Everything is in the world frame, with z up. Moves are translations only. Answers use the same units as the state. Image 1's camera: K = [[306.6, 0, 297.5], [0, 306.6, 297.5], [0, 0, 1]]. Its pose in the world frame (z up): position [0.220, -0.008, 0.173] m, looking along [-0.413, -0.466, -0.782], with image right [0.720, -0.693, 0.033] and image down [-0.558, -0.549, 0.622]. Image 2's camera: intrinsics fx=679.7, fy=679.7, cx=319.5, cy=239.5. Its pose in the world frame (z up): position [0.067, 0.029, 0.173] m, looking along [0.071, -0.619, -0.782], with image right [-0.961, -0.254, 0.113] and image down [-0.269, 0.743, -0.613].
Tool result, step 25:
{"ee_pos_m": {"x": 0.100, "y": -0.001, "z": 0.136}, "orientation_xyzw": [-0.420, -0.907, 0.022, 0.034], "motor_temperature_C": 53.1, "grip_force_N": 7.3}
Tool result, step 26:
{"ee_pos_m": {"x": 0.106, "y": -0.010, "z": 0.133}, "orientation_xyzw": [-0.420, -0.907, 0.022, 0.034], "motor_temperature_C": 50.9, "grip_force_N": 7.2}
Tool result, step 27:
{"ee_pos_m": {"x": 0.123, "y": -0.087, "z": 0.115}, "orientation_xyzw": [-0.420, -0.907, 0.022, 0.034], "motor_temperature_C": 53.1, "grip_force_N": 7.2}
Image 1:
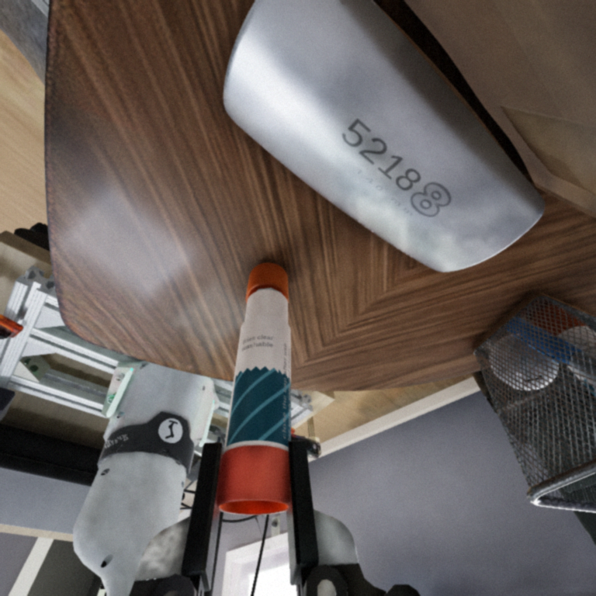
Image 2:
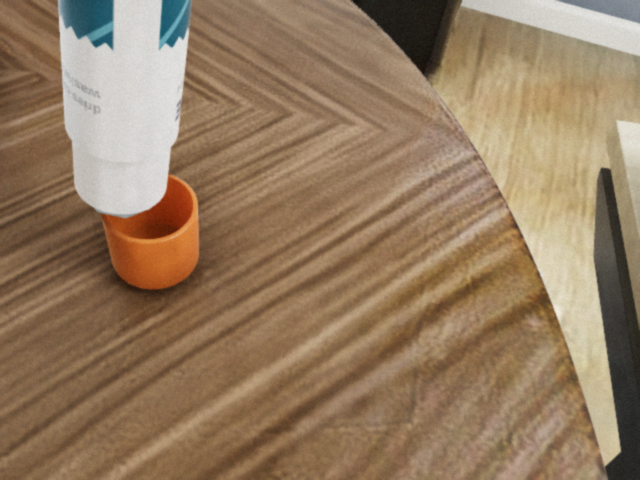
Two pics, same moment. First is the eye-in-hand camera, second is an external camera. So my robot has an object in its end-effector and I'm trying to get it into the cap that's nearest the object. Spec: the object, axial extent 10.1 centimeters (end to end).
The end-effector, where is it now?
{"x": 0.123, "y": -0.087, "z": 0.115}

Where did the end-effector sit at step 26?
{"x": 0.106, "y": -0.010, "z": 0.133}

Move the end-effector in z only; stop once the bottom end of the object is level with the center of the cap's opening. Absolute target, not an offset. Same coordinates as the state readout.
{"x": 0.123, "y": -0.087, "z": 0.107}
